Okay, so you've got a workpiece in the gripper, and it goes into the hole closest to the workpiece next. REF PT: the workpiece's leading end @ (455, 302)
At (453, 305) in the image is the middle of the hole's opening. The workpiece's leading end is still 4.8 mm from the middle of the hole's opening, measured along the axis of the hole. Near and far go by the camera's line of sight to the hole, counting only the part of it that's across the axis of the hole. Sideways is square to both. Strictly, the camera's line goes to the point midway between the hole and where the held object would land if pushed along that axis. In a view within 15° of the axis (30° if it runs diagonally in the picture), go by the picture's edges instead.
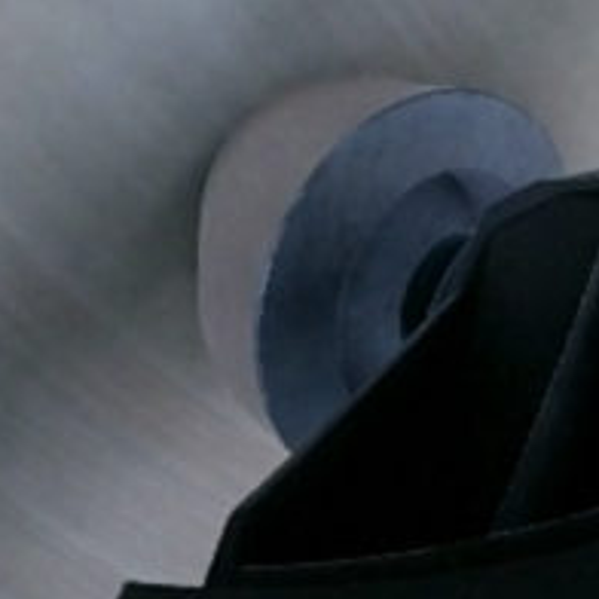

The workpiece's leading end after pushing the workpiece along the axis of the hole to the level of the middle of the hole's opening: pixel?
(440, 295)
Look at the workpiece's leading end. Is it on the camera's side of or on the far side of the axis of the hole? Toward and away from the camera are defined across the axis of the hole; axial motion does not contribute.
Camera's side
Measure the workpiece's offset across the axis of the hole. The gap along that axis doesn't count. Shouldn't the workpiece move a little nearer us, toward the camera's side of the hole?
No
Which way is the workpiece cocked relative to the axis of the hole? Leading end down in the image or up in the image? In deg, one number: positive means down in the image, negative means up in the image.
-0.8
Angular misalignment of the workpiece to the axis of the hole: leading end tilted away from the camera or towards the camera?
Towards
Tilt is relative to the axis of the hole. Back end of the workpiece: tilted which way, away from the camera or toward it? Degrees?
Away from the camera, 5.8°
